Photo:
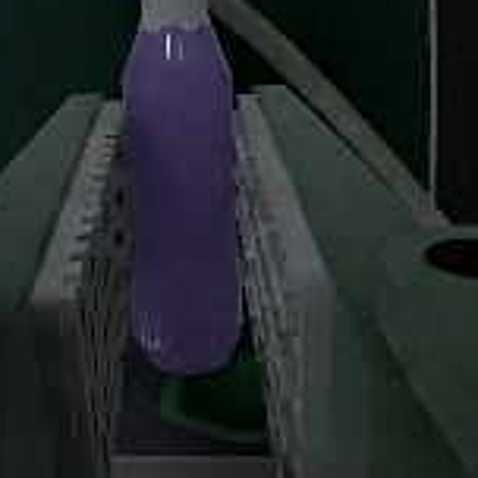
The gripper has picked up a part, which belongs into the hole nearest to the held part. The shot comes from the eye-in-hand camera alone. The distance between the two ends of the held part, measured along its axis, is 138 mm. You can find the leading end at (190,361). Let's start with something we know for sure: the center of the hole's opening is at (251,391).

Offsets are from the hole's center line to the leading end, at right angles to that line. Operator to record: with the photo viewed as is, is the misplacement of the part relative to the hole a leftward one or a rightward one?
Leftward
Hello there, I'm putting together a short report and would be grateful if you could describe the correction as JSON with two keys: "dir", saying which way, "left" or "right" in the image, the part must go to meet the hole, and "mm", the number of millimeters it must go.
{"dir": "right", "mm": 8.4}
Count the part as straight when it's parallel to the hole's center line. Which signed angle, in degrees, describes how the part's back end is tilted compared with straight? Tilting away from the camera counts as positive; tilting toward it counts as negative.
+6°
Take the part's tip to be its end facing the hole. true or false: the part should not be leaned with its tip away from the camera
false
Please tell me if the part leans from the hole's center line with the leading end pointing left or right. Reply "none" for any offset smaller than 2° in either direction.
none
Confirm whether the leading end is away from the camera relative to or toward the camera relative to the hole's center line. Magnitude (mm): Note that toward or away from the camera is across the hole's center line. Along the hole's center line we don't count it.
8.5 mm away
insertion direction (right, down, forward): [0.05, 0.92, 0.38]
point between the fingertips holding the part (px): (182,177)
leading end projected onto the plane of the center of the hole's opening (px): (191,366)
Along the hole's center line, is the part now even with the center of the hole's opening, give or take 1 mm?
yes
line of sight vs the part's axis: 69°
